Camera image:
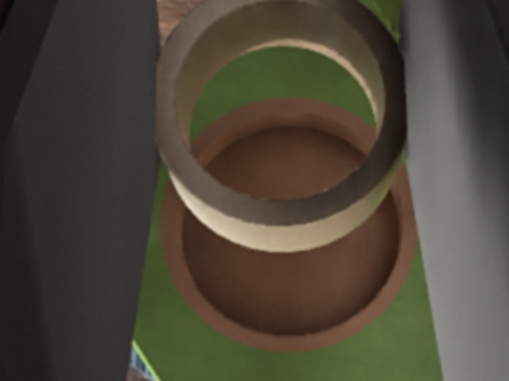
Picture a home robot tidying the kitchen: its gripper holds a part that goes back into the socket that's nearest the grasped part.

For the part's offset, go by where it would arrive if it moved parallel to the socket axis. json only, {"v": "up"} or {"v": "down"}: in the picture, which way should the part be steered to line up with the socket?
{"v": "down"}
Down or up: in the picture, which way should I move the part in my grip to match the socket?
down
